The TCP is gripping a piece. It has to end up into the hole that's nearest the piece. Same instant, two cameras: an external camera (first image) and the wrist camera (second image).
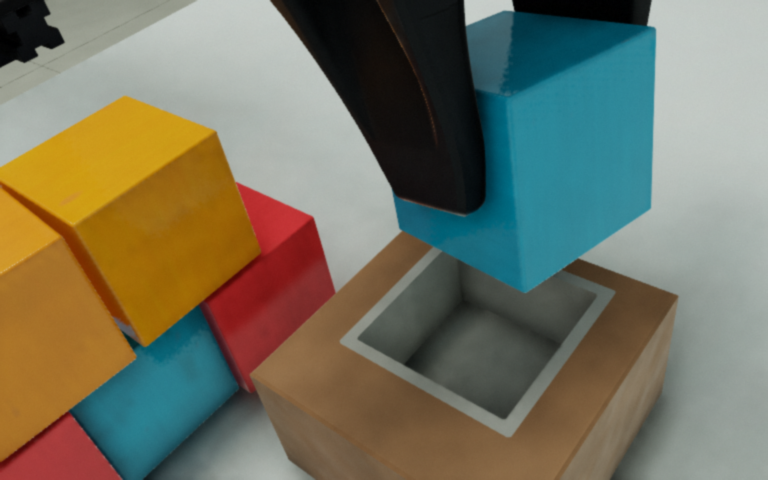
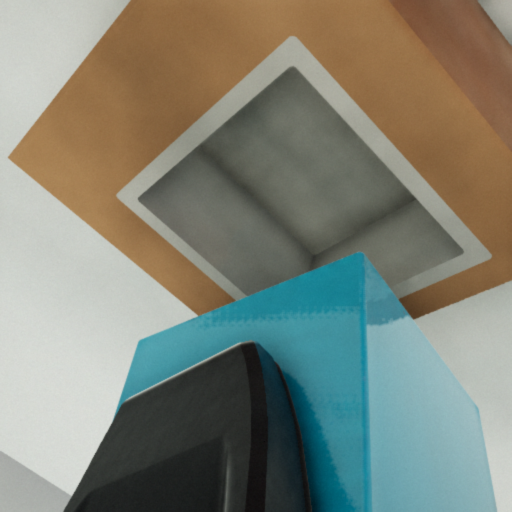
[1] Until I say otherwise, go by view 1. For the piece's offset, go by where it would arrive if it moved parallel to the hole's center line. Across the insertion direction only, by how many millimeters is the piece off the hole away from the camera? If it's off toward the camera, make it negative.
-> +10.3 mm
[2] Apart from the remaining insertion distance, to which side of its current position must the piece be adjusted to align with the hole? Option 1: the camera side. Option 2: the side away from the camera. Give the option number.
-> 1
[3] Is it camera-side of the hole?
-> No.
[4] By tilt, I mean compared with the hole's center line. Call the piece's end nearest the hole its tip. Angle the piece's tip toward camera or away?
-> away
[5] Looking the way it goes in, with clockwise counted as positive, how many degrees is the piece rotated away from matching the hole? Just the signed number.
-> +12
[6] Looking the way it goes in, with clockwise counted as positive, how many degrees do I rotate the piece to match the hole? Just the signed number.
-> -12
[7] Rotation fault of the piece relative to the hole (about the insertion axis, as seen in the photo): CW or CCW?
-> CW
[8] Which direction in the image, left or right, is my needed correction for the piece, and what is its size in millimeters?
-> Left, 11.4 mm
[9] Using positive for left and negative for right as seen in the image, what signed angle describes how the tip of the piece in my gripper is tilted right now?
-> -2°
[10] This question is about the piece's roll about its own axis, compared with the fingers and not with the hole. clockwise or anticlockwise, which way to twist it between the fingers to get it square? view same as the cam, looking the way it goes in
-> anticlockwise
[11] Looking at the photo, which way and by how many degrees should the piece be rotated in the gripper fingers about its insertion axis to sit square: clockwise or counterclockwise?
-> counterclockwise, 2°
